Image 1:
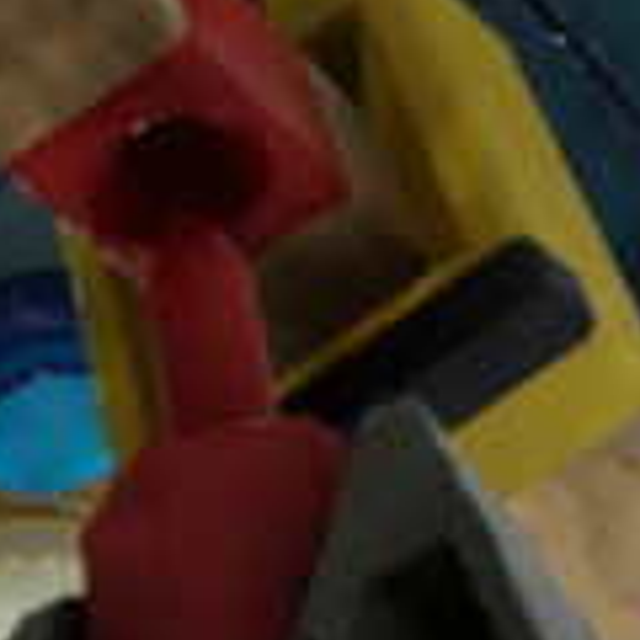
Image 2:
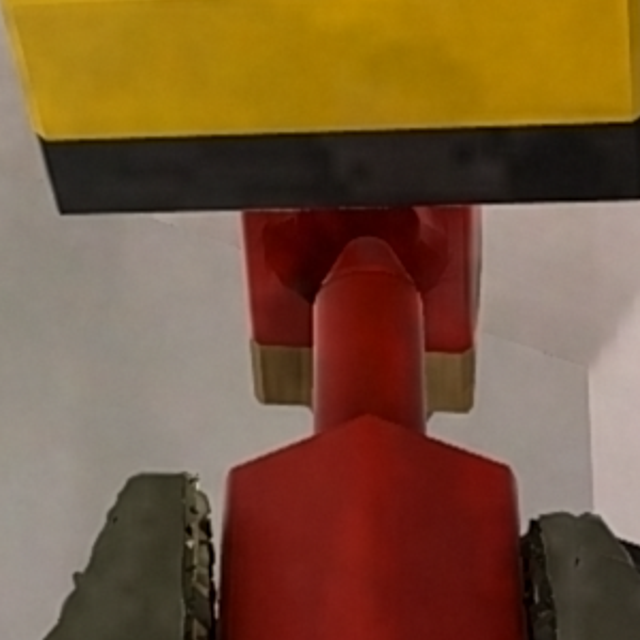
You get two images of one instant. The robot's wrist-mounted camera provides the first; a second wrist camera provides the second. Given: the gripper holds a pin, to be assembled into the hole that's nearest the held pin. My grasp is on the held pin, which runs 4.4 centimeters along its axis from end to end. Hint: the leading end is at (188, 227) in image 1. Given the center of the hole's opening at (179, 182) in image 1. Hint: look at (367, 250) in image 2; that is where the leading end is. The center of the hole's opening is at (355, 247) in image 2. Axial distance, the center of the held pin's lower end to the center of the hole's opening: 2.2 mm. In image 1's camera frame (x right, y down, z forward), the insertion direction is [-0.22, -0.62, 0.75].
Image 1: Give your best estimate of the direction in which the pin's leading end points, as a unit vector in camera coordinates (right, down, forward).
[-0.14, -0.65, 0.74]
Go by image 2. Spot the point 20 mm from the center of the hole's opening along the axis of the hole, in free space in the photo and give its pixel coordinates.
(329, 471)
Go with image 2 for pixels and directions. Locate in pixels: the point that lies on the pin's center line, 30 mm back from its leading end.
(371, 620)
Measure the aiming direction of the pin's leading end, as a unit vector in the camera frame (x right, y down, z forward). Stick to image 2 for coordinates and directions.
[0.05, -0.68, 0.73]
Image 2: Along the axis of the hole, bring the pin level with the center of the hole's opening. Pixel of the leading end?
(370, 227)
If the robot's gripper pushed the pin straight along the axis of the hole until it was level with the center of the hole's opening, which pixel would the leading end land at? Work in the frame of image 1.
(181, 204)
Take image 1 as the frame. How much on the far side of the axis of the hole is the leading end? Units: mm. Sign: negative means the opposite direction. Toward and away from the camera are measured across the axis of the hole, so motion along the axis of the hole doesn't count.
2.1
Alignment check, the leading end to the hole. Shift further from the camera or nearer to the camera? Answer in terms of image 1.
Nearer
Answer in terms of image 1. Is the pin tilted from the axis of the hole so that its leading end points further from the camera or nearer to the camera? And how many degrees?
Nearer, 1°
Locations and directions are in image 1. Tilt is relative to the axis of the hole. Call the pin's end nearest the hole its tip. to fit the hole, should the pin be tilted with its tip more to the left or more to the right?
left
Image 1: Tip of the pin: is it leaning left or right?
Right.
